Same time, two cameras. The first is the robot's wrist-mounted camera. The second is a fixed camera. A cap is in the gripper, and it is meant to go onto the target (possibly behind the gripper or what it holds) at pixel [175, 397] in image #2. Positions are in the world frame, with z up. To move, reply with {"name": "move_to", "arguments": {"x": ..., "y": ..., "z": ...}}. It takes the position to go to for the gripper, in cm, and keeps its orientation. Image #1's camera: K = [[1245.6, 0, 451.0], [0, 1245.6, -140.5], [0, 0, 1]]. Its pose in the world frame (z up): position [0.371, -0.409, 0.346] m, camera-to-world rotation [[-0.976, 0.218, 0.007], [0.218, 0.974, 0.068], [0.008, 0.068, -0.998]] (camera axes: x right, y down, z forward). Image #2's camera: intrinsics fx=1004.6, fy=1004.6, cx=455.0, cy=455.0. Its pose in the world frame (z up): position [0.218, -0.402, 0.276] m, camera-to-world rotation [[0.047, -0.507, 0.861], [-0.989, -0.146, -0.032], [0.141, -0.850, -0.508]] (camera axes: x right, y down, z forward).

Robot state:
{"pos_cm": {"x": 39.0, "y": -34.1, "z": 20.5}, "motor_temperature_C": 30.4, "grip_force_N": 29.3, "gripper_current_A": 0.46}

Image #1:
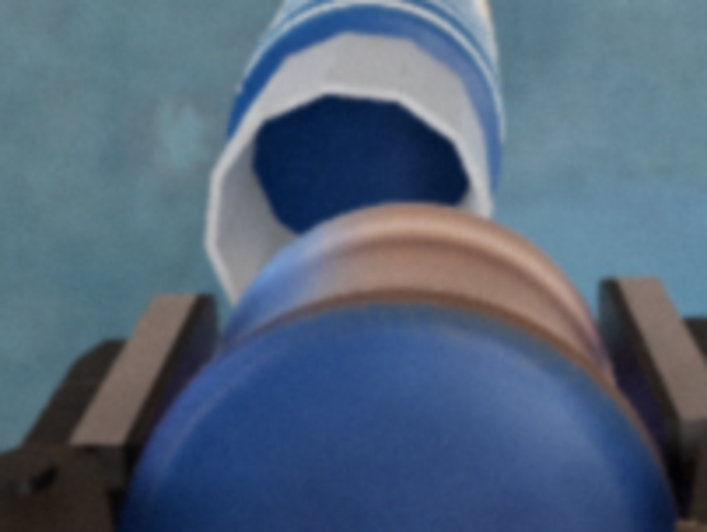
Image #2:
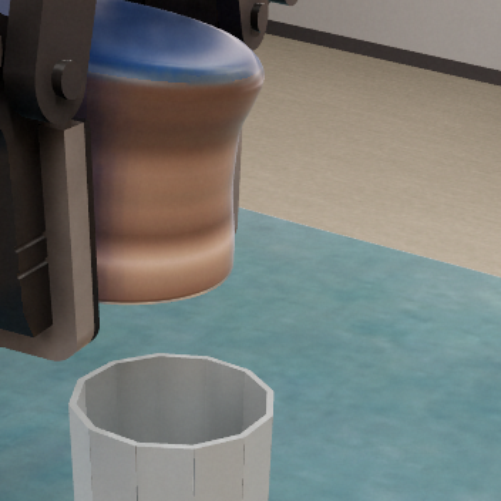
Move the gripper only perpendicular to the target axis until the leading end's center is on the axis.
{"name": "move_to", "arguments": {"x": 39.7, "y": -35.2, "z": 20.5}}

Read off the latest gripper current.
0.46 A

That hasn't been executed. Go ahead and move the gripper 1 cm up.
{"name": "move_to", "arguments": {"x": 39.0, "y": -34.1, "z": 21.5}}
